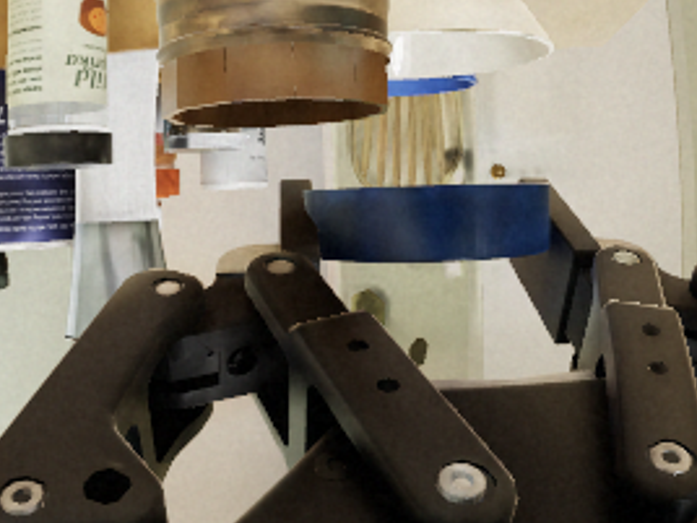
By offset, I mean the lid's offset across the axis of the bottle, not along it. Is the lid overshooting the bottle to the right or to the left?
right
